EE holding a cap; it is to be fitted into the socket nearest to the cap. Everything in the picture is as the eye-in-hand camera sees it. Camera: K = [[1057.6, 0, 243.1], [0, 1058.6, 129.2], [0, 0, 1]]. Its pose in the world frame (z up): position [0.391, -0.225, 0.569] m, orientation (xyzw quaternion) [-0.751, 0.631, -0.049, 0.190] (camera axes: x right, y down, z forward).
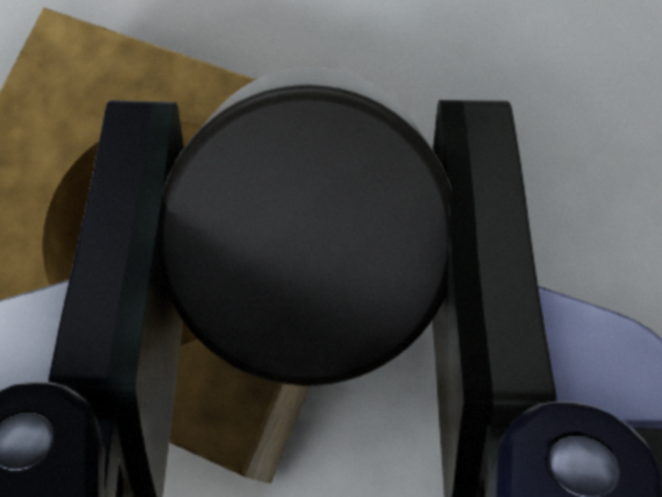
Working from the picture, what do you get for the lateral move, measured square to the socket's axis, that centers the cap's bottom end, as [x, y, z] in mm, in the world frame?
[-5.1, 21.3, 0.0]

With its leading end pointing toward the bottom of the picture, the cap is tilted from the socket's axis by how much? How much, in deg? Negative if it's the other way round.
-26

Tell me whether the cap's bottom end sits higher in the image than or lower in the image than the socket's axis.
Higher

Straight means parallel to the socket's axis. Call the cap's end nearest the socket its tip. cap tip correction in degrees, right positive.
4

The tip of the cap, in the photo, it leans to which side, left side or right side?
left

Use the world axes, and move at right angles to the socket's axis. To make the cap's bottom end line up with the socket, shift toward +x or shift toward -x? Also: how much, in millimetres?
-x, 5 mm

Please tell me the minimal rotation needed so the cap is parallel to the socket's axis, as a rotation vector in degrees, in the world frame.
[-10, 24, 0]

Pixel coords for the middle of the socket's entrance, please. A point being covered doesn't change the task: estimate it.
[154, 230]

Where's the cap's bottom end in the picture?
[308, 193]

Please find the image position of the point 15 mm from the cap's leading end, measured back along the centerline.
[307, 214]

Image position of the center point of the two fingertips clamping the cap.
[310, 157]

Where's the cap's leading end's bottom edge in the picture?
[312, 317]

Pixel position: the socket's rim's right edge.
[272, 225]

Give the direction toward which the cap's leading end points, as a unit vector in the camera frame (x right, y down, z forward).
[0.07, -0.09, 0.99]

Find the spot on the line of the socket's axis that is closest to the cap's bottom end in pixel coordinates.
[132, 207]

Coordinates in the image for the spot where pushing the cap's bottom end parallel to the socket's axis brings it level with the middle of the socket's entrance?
[318, 218]
